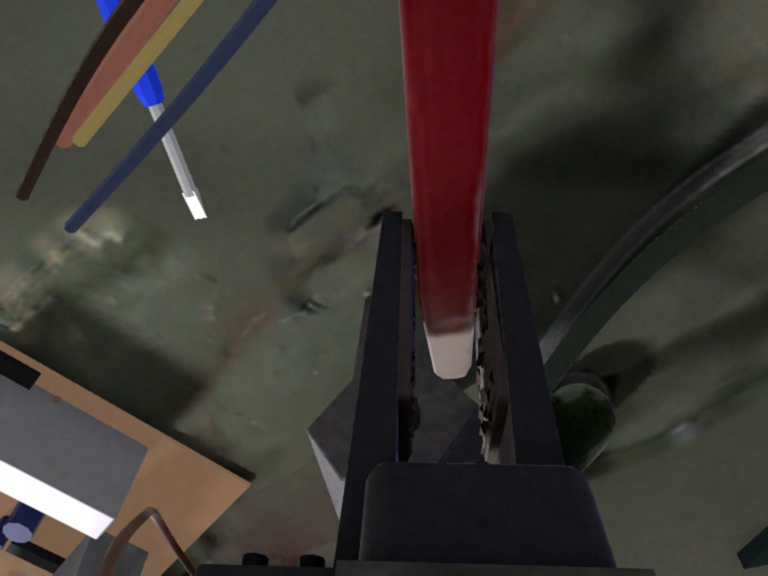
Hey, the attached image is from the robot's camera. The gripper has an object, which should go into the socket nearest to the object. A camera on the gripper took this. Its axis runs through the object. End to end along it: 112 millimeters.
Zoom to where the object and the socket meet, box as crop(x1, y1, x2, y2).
crop(300, 170, 620, 490)
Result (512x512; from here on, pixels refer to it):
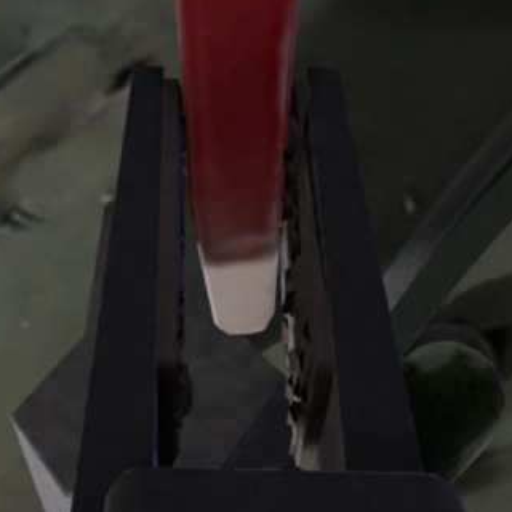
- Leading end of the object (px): (241, 314)
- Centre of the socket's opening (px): (145, 394)
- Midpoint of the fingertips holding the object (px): (230, 139)
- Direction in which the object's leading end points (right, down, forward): [0.07, 0.84, 0.53]
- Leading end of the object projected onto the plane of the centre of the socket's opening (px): (259, 399)
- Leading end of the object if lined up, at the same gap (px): (122, 312)
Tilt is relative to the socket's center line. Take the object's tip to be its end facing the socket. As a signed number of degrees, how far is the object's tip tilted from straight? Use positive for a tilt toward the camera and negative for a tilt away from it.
-3°
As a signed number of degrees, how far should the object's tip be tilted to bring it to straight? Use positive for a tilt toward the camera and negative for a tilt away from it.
+3°
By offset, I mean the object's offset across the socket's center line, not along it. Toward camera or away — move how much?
8 mm away from the camera.
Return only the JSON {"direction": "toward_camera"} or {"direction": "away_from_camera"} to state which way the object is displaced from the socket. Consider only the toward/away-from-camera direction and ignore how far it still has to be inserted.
{"direction": "toward_camera"}
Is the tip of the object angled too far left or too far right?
Too far left
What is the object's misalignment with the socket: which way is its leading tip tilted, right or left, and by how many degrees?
Left, 8 degrees
